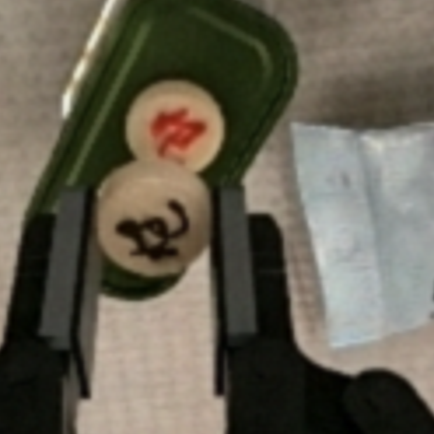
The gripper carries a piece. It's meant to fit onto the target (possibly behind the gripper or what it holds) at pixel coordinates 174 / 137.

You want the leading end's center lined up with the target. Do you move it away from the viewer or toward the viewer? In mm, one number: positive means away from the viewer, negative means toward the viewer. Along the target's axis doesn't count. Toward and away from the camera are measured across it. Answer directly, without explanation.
2

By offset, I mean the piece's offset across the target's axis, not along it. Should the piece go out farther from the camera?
Yes

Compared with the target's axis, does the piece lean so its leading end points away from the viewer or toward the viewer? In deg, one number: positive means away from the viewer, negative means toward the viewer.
-0.1
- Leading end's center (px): (155, 205)
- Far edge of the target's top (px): (172, 178)
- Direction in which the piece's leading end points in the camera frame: [-0.04, -0.55, 0.83]
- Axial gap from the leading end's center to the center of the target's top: 38 mm
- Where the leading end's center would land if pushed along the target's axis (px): (160, 129)
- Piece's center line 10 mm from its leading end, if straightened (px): (153, 230)
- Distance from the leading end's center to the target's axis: 4 mm
